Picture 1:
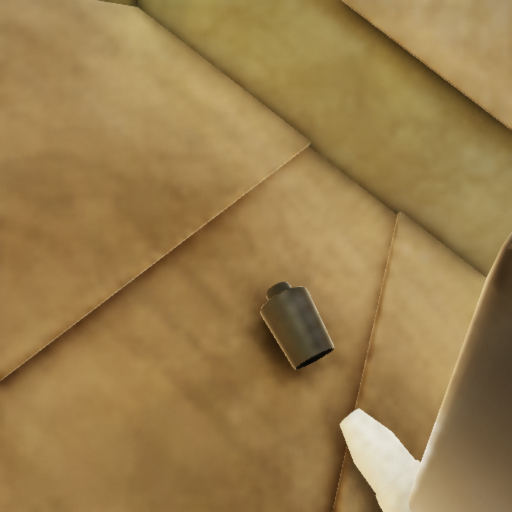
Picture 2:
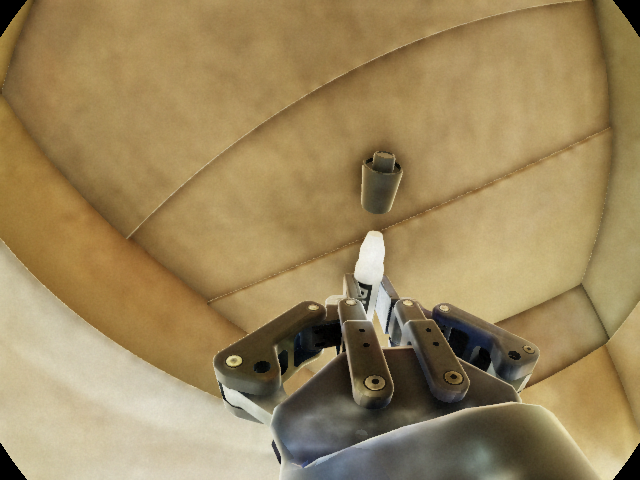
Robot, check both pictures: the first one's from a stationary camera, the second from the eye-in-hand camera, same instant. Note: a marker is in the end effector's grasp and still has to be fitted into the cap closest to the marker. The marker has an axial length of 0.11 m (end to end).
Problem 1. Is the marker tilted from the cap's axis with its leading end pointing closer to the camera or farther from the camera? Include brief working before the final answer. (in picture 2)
Leading end at (375, 233)
50 mm back along its center line: (363, 303)
If it were straight, that would be at (362, 289)
The difference has a component of 15.1 px closer to the camera
At about 1.18 px/mm, that's 15.1 / 1.18 = 12.8 mm
Its rear end leans asin(12.8 / 50) = 15° that way, so its leading end points farther from the camera
Answer: Farther

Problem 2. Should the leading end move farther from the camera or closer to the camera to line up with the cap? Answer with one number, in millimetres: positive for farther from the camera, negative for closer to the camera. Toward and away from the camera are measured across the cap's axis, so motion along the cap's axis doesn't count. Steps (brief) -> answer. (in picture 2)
Picture 2: leading end at (375, 233), cap at (376, 205)
Picture 1: leading end at (349, 416), cap at (314, 358)
Let g be the gap along the axis, d the offset away from picture 2's camera, and s the offset to the right in picture 2
s ≈ 2.5 mm
In picture 2 it looks 15.7 mm out along the axis: 0.84 g - 0.54 d + 0.01 s = 15.7
In picture 1 it looks 20.3 mm out along the axis: 0.99 g + 0.1 d + 0.06 s = 20.3
Solving: g = 20.1 mm, d = 2.3 mm
Answer: -2.3
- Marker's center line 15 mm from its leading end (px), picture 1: (385, 464)
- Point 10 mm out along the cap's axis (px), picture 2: (373, 220)
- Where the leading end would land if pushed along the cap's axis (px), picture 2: (381, 203)
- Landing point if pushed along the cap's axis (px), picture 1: (317, 357)
